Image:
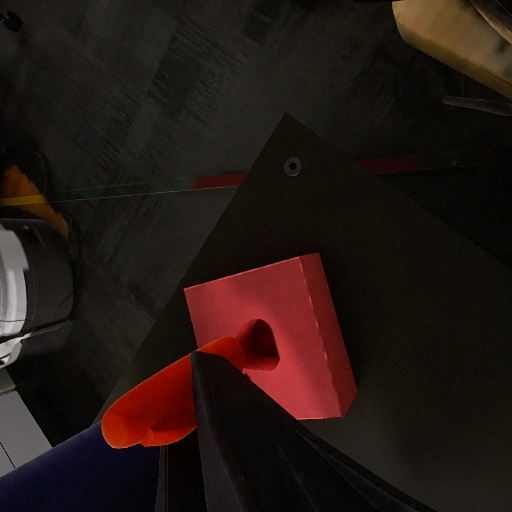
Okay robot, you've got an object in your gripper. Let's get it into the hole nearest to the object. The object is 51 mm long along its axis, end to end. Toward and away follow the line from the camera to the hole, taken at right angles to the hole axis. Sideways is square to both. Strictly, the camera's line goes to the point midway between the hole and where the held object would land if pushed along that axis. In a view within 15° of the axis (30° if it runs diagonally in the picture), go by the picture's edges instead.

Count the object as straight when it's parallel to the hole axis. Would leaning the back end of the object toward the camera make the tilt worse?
No
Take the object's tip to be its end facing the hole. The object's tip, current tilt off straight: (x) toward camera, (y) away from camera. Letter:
x
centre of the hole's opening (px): (255, 346)
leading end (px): (227, 363)
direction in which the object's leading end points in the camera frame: [0.53, -0.11, 0.84]
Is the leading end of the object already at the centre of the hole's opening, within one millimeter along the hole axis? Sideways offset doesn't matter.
no
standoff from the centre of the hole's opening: 22.5 mm
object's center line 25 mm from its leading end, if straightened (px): (185, 389)
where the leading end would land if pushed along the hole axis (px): (255, 346)
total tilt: 5°
